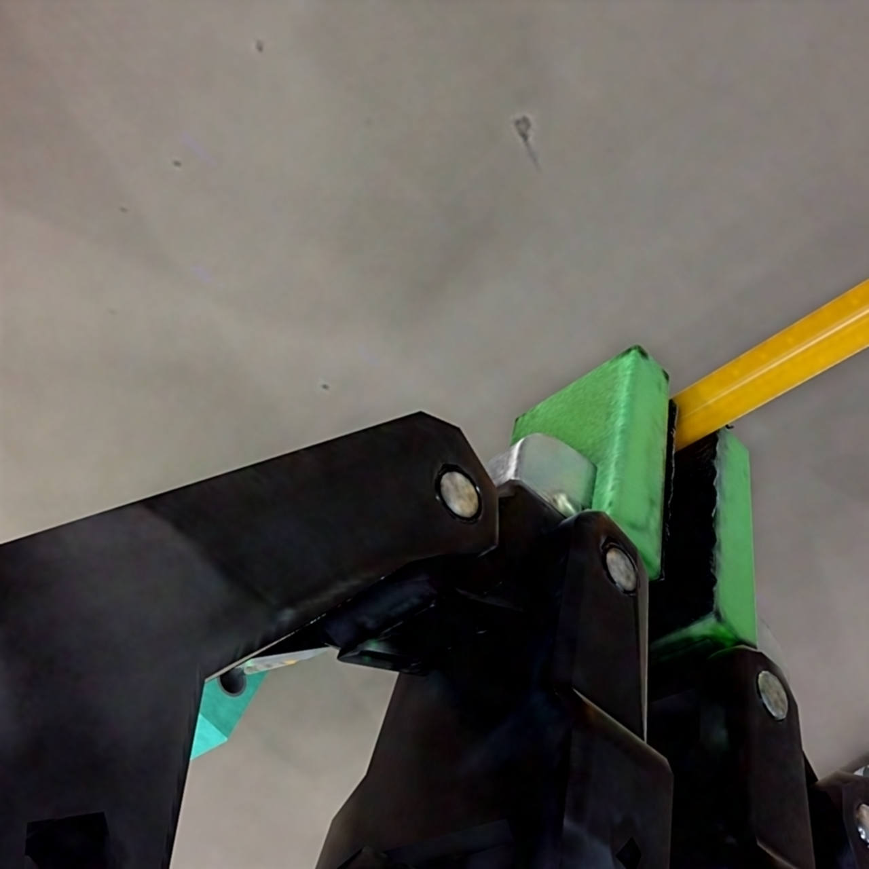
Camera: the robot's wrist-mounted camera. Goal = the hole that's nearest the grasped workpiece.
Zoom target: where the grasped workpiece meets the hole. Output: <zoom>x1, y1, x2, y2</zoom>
<zoom>170, 620, 270, 720</zoom>
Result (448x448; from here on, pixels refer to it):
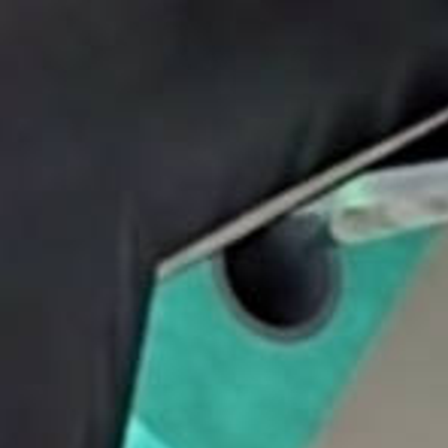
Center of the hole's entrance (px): (277, 266)
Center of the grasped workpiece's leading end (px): (306, 248)
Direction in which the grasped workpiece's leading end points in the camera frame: [-0.64, 0.45, 0.62]
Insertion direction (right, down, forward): [-0.69, 0.48, 0.54]
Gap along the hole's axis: 3 mm
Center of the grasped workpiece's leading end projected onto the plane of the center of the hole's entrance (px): (272, 268)

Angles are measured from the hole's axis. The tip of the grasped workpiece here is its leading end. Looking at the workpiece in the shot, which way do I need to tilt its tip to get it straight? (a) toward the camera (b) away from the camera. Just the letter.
a

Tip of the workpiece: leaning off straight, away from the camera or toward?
Away

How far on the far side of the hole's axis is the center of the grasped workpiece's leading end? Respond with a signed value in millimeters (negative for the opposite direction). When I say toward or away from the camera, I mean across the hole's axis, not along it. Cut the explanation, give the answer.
0

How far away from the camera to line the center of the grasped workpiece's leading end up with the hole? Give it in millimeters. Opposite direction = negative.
0
